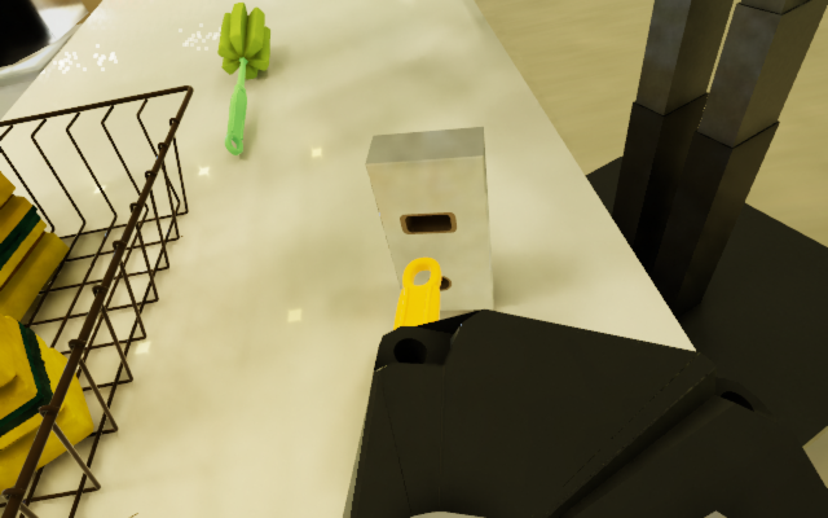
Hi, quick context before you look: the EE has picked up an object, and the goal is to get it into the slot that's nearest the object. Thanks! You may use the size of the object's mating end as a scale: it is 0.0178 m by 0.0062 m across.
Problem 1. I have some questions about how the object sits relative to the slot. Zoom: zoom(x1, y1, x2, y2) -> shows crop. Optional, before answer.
zoom(360, 200, 500, 340)
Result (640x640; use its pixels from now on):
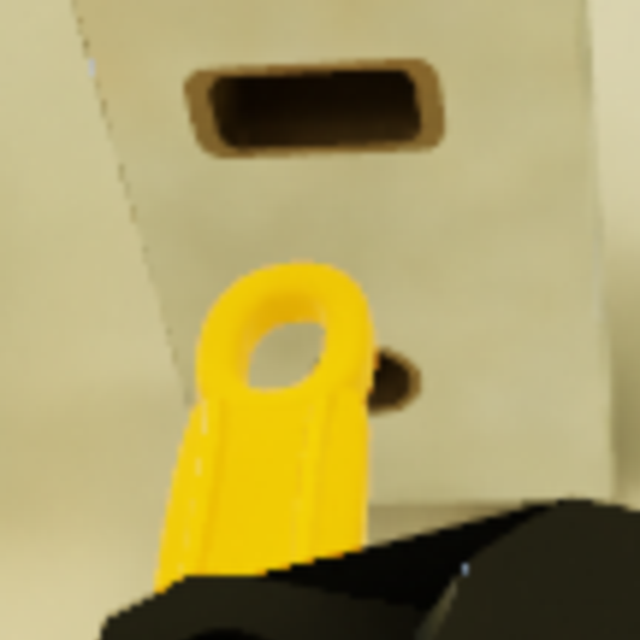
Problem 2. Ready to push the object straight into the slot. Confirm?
Not yet. Swing the object's tail end 7 deg to the far side, pivoting on its leading end. Roll it 4 deg clockwise, as seen from its tail end. Move the object 5 mm to the near side. Then push it straight in.
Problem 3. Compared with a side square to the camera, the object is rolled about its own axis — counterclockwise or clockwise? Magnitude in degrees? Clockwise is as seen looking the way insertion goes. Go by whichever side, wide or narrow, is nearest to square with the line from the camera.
17 deg counterclockwise
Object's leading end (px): (295, 278)
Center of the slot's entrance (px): (315, 110)
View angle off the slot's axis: 44 deg
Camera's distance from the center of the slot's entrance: 24.4 cm
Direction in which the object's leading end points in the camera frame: [0.10, -0.66, 0.75]
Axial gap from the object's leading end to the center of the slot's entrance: 21 mm
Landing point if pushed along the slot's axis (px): (312, 138)
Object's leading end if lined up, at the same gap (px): (298, 249)
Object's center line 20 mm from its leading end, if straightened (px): (278, 427)
